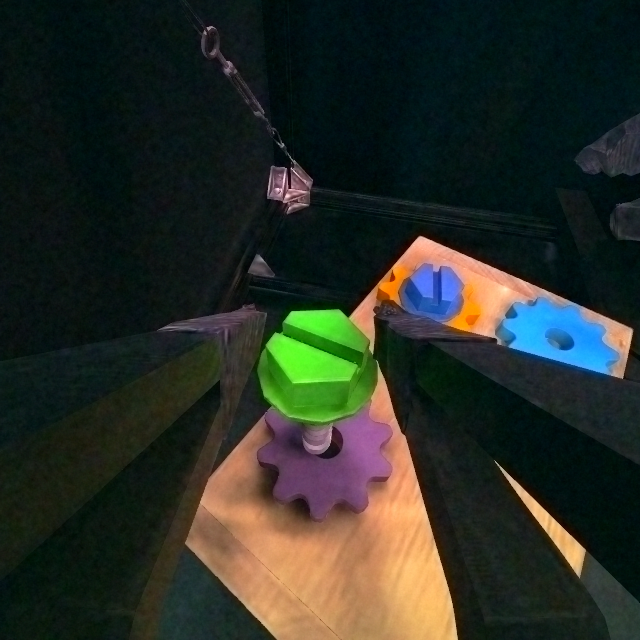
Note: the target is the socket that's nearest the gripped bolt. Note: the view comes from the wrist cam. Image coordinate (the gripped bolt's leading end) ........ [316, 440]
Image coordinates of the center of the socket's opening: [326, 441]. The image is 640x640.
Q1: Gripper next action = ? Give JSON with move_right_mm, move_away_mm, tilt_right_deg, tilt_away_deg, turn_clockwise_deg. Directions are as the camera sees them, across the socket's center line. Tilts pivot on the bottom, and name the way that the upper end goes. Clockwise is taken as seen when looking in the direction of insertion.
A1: {"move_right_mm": 3.7, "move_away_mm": 1.4, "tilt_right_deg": 1, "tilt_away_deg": -5, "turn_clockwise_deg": 0}

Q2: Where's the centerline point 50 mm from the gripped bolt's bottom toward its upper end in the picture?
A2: [317, 365]

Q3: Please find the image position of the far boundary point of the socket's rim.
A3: [327, 424]

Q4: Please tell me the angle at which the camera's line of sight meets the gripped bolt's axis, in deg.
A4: 23.3°

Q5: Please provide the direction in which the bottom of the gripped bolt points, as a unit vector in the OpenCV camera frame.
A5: [-0.01, 0.68, 0.74]

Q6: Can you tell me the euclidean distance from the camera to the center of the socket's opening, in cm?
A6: 14.5 cm

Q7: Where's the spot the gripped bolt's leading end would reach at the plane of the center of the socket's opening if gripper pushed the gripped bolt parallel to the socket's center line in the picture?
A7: [316, 443]
